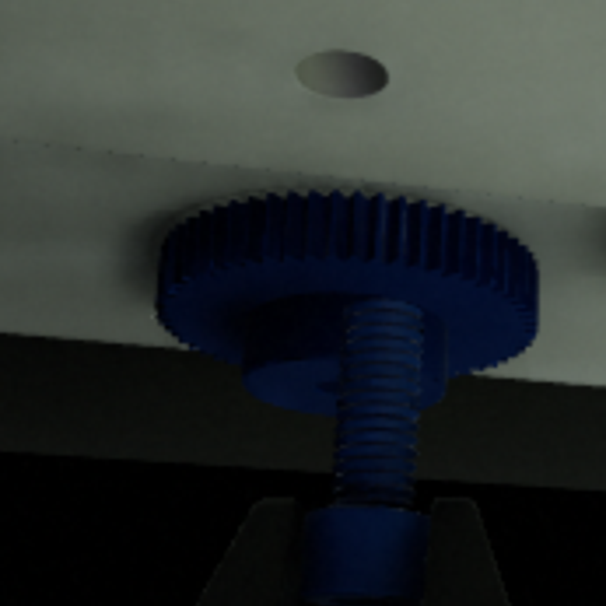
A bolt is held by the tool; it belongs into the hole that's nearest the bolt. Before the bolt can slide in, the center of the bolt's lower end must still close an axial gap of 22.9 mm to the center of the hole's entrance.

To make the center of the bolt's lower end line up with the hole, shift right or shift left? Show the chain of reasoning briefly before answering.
Leading end at (383, 313), hole at (341, 76)
Gap along the axis ≈ 22.9 mm
Pushed straight in, it lands at (392, 101)
Its miss has a component of 52.3 px right
Scale that way ≈ 9.95 px/mm
Offset = 52.3 / 9.95 = 5.3 mm
Final answer: Left
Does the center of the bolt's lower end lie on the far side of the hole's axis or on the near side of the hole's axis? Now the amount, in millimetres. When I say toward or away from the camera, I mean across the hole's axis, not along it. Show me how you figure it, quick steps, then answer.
Leading end at (383, 313), hole at (341, 76)
Gap along the axis ≈ 22.9 mm
Pushed straight in, it lands at (392, 101)
Its miss has a component of 21.7 px to the far side
Scale that way ≈ 5.1 px/mm
Offset = 21.7 / 5.1 = 4.3 mm
Final answer: Far side, 4.3 mm
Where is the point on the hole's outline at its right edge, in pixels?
(387, 79)
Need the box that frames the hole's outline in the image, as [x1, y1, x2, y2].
[296, 52, 387, 99]
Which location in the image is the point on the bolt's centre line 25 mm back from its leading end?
(368, 567)
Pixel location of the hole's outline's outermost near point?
(341, 51)
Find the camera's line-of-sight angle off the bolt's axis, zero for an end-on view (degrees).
71°
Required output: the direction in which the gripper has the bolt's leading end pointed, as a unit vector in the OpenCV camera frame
[0.05, -0.97, 0.23]
